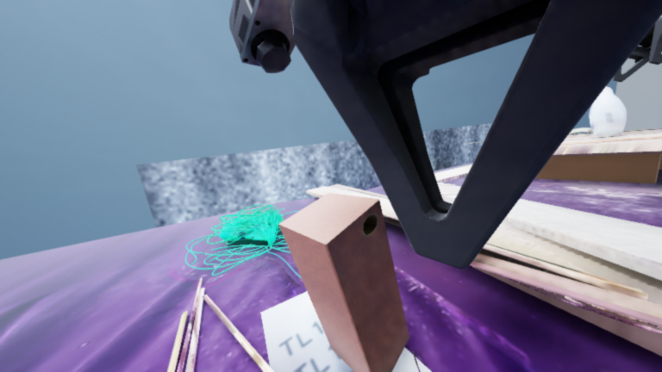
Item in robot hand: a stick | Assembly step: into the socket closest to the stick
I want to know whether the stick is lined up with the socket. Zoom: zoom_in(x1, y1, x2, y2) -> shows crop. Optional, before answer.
zoom_in(310, 170, 500, 360)
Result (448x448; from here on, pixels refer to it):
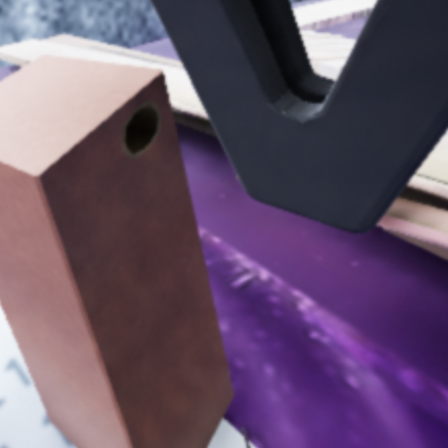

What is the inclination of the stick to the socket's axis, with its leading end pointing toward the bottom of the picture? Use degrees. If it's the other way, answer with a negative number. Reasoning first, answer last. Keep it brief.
Leading end at (243, 167)
10 mm back along its center line: (320, 190)
If it were straight, that would be at (319, 188)
The difference has a component of 2.3 px toward the bottom of the picture
At about 7.74 px/mm, that's 2.3 / 7.74 = 0.3 mm
Its rear end leans asin(0.3 / 10) = 2° that way, so its leading end points toward the top of the picture
So: -2

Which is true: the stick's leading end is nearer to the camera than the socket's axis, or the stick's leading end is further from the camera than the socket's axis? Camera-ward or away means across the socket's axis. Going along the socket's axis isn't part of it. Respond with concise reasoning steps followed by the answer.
Leading end at (243, 167), socket at (142, 129)
Gap along the axis ≈ 17.9 mm
Pushed straight in, it lands at (143, 140)
Its miss has a component of 3.7 px further from the camera
Scale that way ≈ 3.3 px/mm
Offset = 3.7 / 3.3 = 1.1 mm
So: further

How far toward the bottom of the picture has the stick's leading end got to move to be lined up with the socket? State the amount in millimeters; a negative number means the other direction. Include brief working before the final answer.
Leading end at (243, 167), socket at (142, 129)
Gap along the axis ≈ 17.9 mm
Pushed straight in, it lands at (143, 140)
Its miss has a component of 10.7 px toward the bottom of the picture
Scale that way ≈ 5.73 px/mm
Offset = 10.7 / 5.73 = 1.9 mm
So: -1.9

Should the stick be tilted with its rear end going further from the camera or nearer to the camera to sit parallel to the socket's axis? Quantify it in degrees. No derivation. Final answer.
nearer, 3°

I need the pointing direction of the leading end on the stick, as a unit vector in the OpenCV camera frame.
[-0.70, -0.10, 0.71]

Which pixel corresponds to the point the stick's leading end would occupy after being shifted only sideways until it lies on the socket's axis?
(243, 154)
